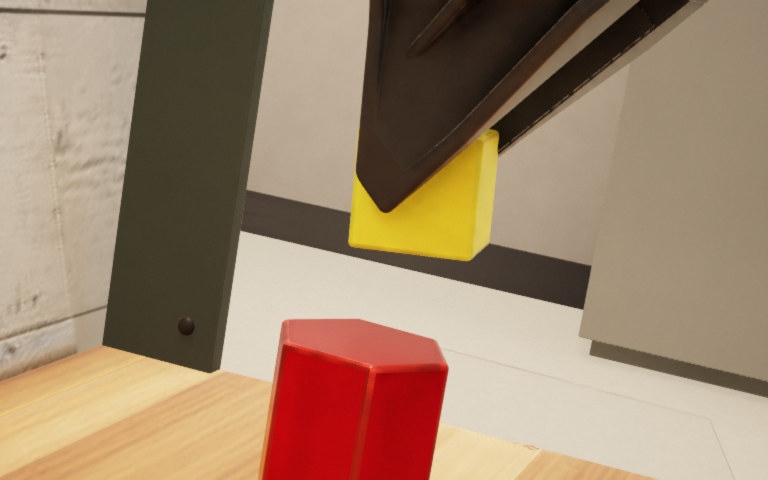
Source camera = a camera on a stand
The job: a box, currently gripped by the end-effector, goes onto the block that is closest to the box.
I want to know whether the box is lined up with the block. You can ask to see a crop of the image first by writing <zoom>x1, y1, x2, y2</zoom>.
<zoom>190, 100, 550, 460</zoom>
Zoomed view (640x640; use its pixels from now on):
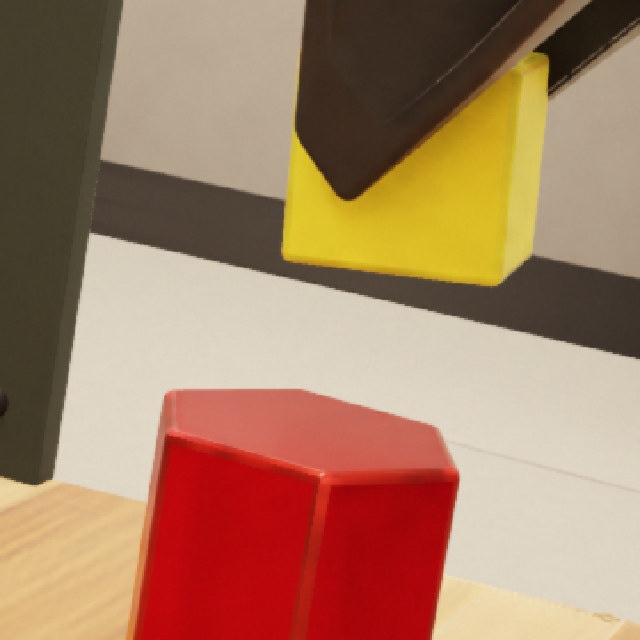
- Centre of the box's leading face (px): (409, 260)
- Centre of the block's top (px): (308, 427)
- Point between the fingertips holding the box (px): (362, 157)
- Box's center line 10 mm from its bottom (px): (416, 187)
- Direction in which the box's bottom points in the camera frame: [-0.09, 0.98, 0.15]
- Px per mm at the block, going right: 7.8
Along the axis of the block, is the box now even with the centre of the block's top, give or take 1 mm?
No
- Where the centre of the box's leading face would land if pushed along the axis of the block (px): (386, 395)
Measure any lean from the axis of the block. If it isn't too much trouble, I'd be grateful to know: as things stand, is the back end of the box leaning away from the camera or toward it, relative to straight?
Away
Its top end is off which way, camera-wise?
Away from the camera.
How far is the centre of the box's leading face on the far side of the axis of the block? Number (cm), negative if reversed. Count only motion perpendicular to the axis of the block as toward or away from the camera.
+2.45
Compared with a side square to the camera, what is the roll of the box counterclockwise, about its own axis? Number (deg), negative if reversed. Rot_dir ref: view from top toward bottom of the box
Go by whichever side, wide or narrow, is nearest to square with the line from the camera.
-10
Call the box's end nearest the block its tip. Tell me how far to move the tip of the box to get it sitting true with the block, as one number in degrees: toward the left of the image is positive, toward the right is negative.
4°
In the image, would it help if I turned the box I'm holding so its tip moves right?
No
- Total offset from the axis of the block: 2.62 cm
